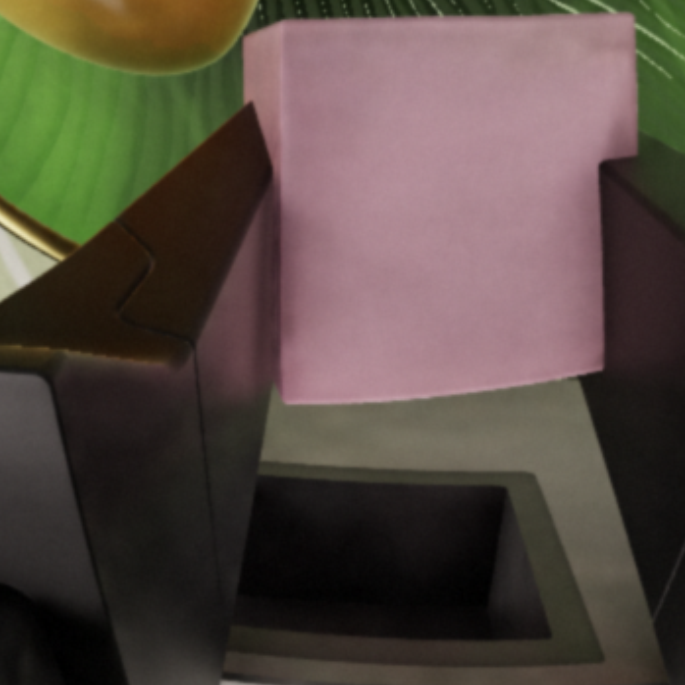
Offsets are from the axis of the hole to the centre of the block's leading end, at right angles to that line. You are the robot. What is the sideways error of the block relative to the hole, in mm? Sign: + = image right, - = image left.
+2.8 mm

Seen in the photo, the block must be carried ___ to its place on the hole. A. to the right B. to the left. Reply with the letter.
B

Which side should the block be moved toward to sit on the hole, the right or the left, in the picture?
left

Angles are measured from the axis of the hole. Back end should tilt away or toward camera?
toward

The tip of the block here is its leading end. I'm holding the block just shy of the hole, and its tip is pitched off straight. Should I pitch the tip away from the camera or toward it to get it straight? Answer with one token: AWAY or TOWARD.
AWAY

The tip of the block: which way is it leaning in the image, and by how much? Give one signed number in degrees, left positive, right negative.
-6°

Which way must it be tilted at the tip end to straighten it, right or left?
left

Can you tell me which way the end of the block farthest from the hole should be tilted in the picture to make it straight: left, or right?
Right

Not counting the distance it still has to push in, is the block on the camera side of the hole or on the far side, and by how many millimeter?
On the far side, 2.5 mm.
